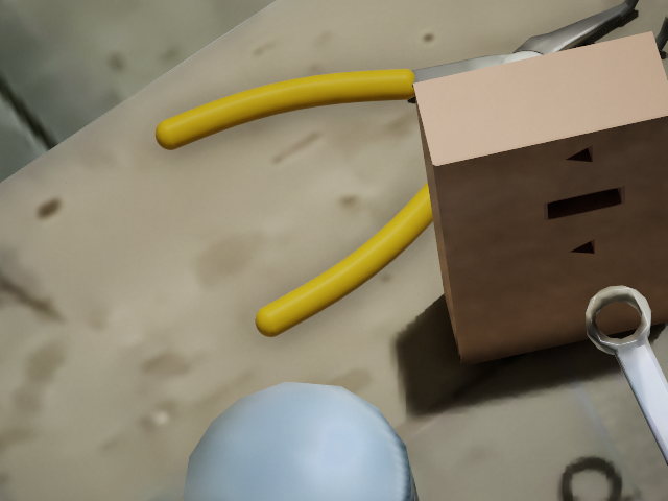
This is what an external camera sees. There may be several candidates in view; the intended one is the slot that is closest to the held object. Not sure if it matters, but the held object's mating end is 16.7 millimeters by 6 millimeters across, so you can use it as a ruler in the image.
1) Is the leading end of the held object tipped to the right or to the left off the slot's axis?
left
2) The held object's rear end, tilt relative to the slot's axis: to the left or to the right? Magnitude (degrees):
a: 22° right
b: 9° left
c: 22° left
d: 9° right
d
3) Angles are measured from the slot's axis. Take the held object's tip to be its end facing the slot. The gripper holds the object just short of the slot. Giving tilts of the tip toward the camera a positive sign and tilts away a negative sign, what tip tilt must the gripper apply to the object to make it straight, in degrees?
-9°
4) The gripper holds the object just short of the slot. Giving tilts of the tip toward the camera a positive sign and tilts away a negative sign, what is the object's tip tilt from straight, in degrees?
+9°
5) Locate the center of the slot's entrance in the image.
x=584, y=203
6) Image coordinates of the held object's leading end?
x=605, y=291
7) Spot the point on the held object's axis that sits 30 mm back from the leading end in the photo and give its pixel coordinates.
x=655, y=396
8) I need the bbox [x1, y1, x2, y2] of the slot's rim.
[547, 186, 621, 220]
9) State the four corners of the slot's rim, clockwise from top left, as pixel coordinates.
x=547, y=203, x=621, y=186, x=621, y=204, x=548, y=220
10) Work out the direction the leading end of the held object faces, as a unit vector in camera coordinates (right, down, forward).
[-0.37, -0.85, 0.37]
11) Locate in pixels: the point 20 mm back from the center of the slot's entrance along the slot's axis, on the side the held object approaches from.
x=603, y=270
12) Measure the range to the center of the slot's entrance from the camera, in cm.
59.7 cm
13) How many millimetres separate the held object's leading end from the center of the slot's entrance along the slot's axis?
26 mm
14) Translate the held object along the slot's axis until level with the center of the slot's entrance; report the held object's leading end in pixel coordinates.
x=580, y=204
